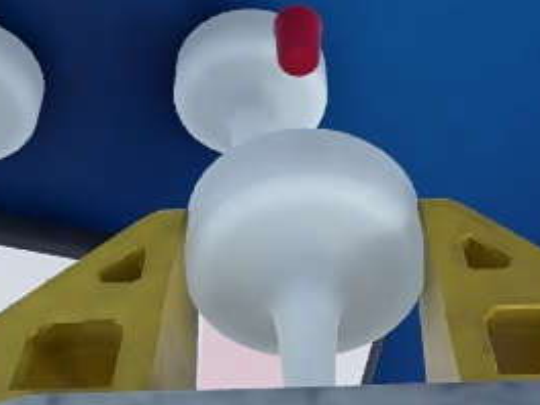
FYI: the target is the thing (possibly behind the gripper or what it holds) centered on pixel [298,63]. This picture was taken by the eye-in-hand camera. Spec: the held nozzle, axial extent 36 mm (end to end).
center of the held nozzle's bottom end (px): [303, 223]
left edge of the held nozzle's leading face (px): [187, 227]
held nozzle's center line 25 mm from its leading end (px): [308, 356]
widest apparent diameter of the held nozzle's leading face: 232 px
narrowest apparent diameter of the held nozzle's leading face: 180 px
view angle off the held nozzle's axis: 39°

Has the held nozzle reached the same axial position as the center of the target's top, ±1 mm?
no
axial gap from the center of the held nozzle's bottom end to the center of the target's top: 37.9 mm
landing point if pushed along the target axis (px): [298, 55]

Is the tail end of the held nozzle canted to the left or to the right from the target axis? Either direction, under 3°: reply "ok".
ok

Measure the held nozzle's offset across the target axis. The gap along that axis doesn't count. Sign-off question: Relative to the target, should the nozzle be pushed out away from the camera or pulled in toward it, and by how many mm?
Out away from the camera, 1.5 mm

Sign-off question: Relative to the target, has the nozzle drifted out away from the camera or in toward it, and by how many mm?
In toward the camera, 1.5 mm

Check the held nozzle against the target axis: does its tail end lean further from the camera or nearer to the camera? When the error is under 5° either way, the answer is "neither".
nearer

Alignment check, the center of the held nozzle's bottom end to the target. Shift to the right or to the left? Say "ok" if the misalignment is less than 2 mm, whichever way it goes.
ok
